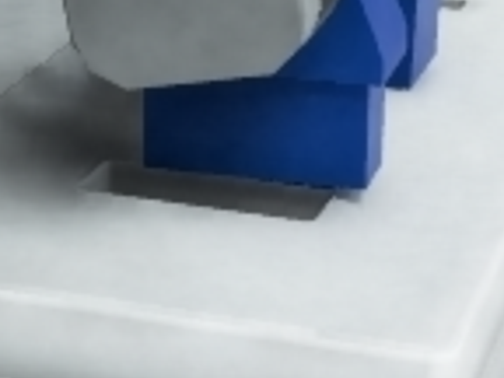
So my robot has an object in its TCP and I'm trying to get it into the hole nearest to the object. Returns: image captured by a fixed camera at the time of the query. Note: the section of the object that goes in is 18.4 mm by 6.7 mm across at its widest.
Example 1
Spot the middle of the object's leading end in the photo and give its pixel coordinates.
[263, 164]

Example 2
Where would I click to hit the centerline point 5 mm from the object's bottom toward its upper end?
[264, 106]

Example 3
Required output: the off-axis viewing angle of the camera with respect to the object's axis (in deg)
69.8°

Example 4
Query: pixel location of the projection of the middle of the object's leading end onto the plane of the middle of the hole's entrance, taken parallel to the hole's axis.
[263, 179]

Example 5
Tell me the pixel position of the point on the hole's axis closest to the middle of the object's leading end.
[207, 173]

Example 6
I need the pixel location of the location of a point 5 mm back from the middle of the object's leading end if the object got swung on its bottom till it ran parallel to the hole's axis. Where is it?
[266, 106]

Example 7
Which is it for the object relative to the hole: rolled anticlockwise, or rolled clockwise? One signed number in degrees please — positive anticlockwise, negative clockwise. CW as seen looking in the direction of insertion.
0.9

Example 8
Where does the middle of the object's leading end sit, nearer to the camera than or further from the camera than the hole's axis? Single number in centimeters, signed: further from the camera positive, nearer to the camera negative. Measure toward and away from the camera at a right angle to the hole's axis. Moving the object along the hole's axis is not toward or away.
0.3
